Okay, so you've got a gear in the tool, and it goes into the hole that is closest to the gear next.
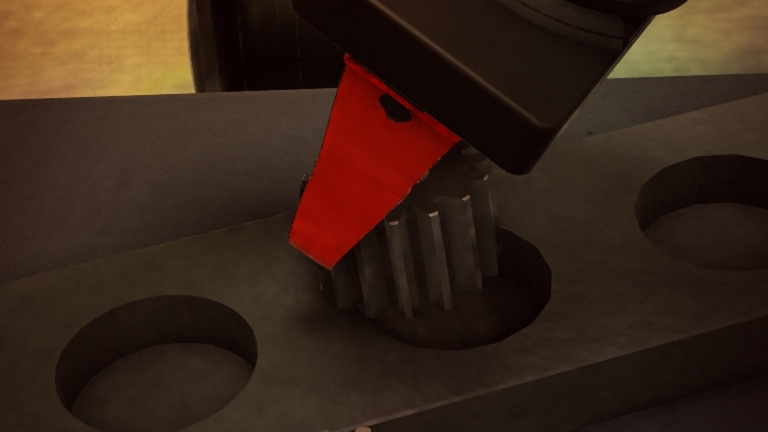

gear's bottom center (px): (410, 266)
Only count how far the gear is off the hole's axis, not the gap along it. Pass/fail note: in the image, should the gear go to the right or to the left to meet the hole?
To the right
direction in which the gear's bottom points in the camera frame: [0.15, 0.84, 0.52]
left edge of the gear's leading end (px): (319, 278)
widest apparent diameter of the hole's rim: 196 px
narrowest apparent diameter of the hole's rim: 126 px
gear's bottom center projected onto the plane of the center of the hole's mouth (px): (412, 279)
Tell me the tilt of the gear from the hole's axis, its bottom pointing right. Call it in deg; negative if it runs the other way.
4
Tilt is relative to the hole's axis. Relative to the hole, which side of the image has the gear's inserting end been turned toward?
Right
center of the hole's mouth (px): (453, 283)
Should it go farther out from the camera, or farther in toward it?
Farther in toward the camera, 2 mm.
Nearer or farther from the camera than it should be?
farther
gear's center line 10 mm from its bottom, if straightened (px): (407, 231)
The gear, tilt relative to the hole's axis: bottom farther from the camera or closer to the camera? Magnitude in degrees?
6 degrees closer
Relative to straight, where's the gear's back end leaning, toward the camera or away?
It's leaning away from the camera.
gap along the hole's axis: 4 mm
